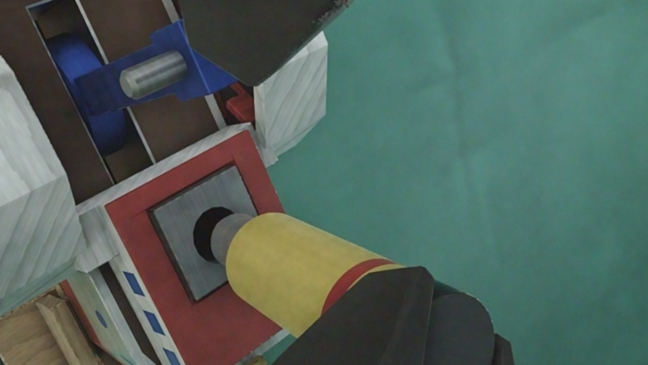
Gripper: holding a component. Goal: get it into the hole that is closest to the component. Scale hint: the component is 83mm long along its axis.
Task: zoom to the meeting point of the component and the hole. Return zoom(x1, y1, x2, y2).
zoom(130, 60, 370, 300)
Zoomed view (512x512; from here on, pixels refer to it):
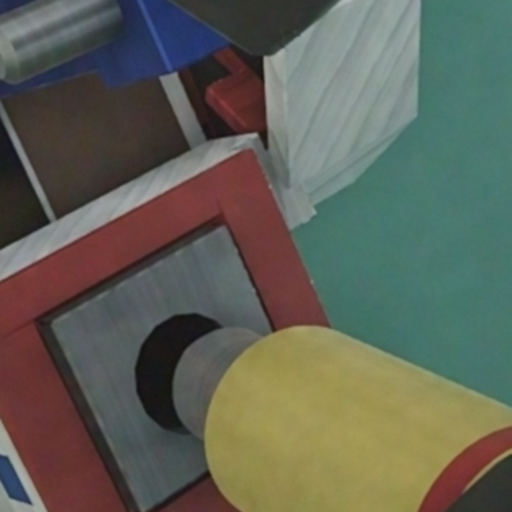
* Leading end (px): (217,379)
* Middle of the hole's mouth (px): (189,373)
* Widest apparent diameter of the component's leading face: 107 px
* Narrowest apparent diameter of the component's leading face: 93 px
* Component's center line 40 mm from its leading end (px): (384,474)
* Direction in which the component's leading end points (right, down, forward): [-0.52, -0.17, 0.84]
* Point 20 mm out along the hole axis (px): (274,382)
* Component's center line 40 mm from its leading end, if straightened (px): (412,399)
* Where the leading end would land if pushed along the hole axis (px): (202,377)
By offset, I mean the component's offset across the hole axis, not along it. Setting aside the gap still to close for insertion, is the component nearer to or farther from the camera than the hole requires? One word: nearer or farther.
farther
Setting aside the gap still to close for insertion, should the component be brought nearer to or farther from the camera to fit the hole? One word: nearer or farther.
nearer
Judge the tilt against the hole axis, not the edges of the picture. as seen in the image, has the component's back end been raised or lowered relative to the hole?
it's been lowered.
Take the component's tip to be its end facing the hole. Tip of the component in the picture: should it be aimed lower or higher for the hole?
lower
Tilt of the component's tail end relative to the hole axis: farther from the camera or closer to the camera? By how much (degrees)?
Closer, 3°
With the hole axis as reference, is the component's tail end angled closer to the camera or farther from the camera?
Closer
